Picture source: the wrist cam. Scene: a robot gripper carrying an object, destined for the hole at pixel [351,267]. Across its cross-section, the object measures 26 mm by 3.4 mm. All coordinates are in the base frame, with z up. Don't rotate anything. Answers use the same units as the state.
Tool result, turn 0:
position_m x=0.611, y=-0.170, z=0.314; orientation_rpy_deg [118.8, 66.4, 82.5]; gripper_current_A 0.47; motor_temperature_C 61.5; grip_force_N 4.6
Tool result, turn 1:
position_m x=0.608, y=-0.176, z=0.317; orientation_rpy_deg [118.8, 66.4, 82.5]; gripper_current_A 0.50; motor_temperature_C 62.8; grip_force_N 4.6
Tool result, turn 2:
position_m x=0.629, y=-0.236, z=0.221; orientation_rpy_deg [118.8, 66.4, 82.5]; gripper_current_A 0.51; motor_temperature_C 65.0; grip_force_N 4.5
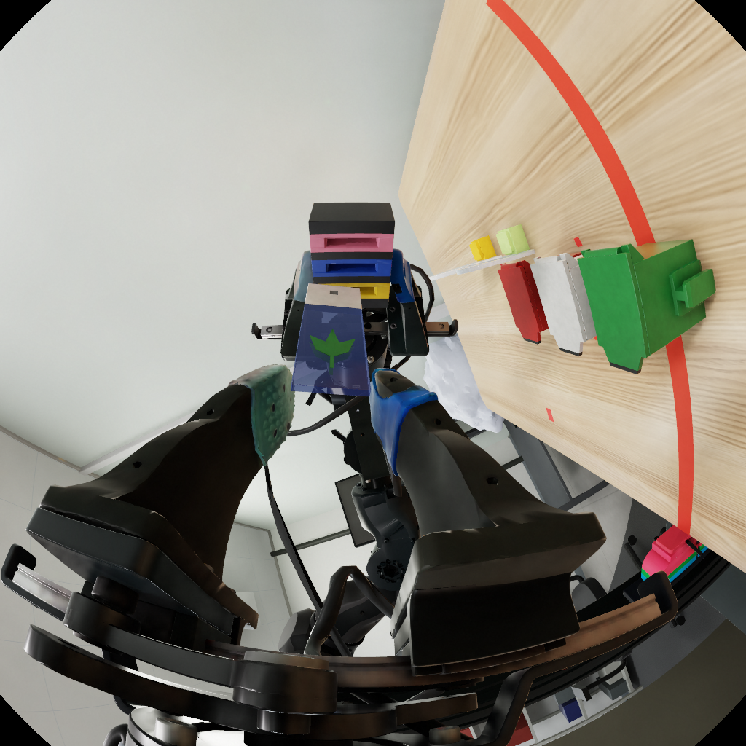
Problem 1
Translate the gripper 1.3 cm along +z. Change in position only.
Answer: x=0.000, y=0.000, z=0.013

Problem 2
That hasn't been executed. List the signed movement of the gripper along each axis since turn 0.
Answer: x=0.018, y=-0.066, z=-0.093
